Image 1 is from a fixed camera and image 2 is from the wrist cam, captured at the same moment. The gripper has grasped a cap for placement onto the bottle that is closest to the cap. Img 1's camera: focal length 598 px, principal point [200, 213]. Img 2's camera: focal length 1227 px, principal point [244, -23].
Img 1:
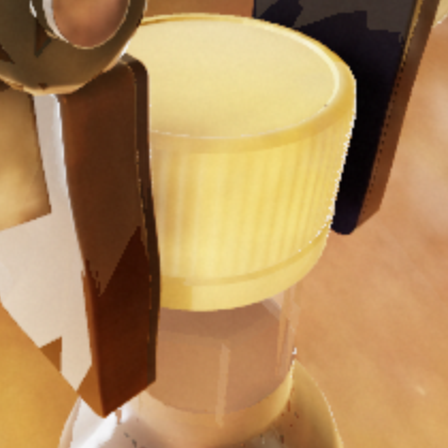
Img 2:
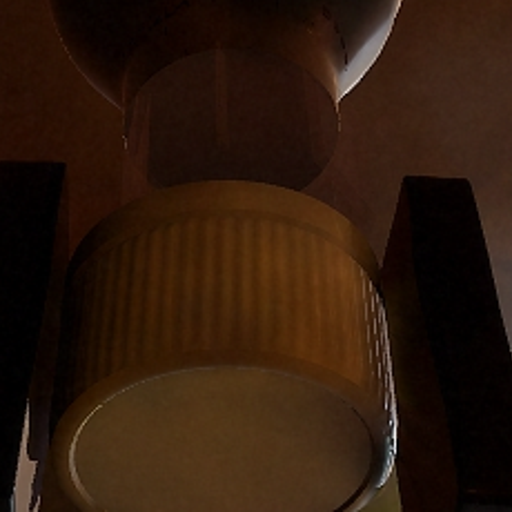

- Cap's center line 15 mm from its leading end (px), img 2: [224, 419]
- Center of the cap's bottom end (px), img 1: [196, 212]
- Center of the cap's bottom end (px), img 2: [223, 293]
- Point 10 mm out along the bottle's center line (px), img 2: [249, 312]
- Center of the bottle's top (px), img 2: [245, 238]
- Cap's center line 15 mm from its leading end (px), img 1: [199, 107]
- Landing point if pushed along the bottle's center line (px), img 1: [195, 239]
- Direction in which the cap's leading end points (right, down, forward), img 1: [-0.02, 0.77, 0.63]

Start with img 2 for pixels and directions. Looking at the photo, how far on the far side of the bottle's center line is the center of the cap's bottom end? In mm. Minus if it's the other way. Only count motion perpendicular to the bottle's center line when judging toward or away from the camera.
3.0

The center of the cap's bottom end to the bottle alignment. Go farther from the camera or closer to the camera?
Closer
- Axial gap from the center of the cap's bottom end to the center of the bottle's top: 4.8 mm
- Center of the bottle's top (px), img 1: [200, 260]
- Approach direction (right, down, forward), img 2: [-0.04, -0.57, 0.82]
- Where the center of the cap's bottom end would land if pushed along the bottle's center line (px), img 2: [221, 259]
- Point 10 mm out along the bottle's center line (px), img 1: [202, 200]
